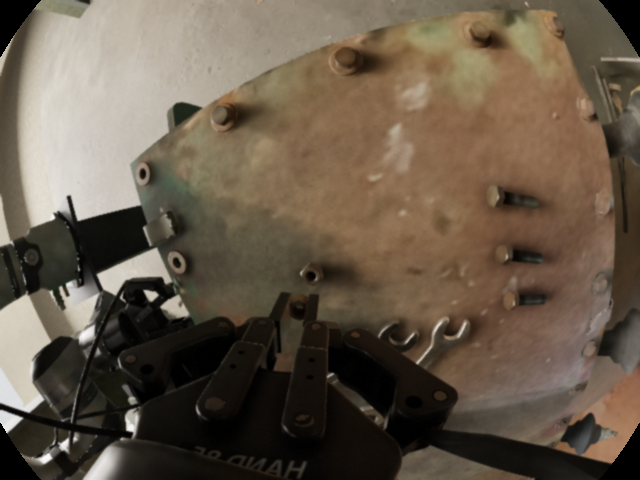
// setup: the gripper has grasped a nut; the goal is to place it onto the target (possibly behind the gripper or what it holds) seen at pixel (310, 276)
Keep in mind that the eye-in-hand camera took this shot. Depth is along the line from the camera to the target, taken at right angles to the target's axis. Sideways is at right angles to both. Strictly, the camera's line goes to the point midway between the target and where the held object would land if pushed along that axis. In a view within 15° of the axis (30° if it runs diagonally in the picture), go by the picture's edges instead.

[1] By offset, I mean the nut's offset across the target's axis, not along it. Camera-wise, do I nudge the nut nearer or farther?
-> nearer

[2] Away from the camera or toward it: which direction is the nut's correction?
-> Toward the camera.

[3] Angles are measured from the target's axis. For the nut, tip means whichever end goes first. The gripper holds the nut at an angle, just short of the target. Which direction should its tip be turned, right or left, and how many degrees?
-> Right, 8 degrees

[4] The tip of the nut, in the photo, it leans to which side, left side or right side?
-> left

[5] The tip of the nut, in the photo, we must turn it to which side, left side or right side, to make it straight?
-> right
